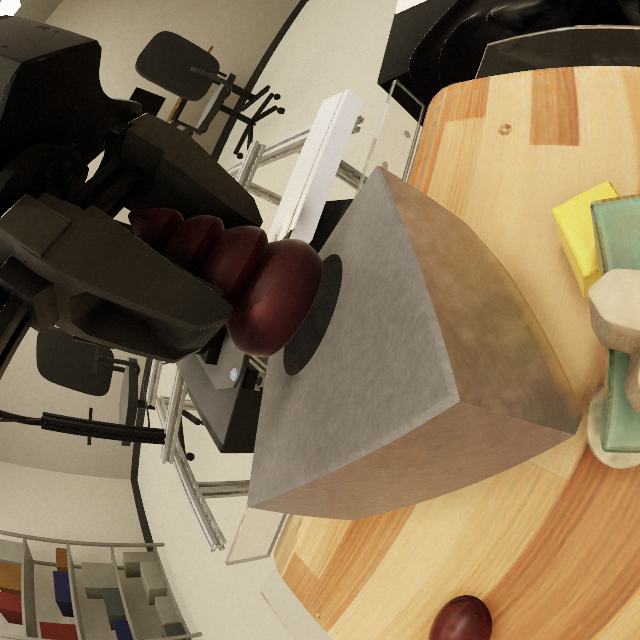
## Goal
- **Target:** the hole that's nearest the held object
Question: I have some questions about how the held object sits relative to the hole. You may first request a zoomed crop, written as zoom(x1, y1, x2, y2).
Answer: zoom(90, 130, 430, 470)
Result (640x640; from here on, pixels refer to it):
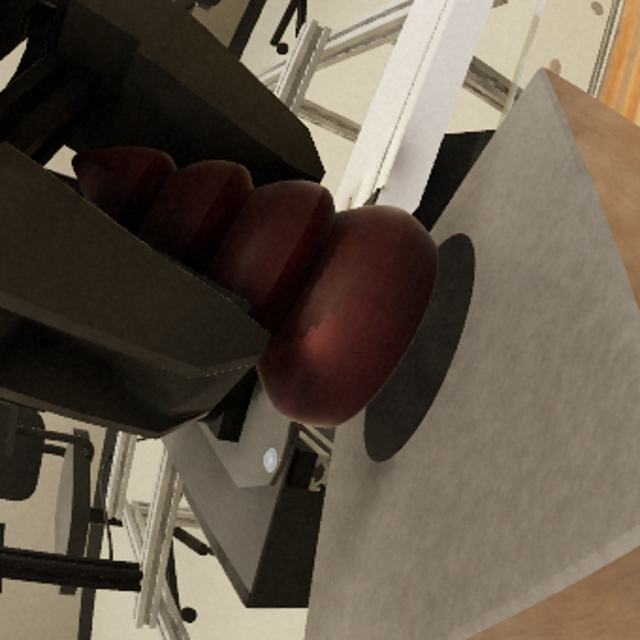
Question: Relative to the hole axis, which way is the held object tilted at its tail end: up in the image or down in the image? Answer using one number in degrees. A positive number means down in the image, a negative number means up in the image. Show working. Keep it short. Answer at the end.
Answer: Leading end at [384, 336]
50 mm back along its center line: [88, 165]
If it were straight, that would be at [73, 214]
The difference has a component of 49.0 px up in the image
At about 7.16 px/mm, that's 49.0 / 7.16 = 6.8 mm
Its tail end leans asin(6.8 / 50) = 8° that way, so its leading end points down in the image
=> -8
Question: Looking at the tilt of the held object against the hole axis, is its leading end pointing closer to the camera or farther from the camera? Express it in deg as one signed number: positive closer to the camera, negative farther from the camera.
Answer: -5
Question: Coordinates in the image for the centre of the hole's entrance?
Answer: [413, 345]
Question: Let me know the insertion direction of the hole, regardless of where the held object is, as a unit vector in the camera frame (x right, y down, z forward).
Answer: [0.88, 0.35, 0.32]
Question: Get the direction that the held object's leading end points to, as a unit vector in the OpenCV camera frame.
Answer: [0.80, 0.46, 0.39]
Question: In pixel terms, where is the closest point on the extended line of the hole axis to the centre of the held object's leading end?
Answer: [385, 334]
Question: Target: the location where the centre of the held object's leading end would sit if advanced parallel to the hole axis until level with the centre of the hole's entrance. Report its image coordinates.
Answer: [412, 347]
